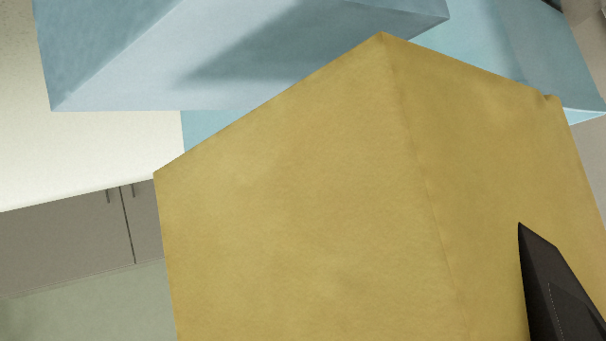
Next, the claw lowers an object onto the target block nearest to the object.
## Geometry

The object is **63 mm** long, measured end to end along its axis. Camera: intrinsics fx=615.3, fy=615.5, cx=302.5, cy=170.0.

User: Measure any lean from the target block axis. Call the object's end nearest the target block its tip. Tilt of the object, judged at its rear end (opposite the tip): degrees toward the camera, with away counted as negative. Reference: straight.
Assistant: 10°
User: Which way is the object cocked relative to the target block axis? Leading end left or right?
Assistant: right
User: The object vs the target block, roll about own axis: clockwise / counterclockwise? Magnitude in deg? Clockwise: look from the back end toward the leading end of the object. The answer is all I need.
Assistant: clockwise, 2°
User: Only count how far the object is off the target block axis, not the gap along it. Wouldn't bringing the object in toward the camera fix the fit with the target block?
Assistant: No
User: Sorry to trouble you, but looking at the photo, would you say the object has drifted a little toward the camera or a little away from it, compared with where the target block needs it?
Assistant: toward
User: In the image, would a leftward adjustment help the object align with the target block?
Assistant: Yes
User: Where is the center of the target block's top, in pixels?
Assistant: [254, 65]
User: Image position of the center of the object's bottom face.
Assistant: [359, 133]
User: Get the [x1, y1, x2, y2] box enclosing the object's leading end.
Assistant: [151, 25, 559, 188]
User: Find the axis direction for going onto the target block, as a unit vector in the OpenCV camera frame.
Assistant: [-0.24, -0.96, 0.13]
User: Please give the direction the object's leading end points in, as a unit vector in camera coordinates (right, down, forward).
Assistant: [-0.19, -0.94, 0.29]
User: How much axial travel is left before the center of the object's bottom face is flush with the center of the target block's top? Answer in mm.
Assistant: 20.1 mm
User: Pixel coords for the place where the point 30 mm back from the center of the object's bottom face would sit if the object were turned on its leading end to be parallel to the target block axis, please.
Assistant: [398, 279]
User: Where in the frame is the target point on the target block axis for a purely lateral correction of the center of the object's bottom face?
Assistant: [276, 156]
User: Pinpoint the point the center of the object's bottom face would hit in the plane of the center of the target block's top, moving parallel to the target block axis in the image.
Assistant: [334, 41]
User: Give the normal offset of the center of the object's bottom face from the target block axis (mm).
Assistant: 17.6 mm
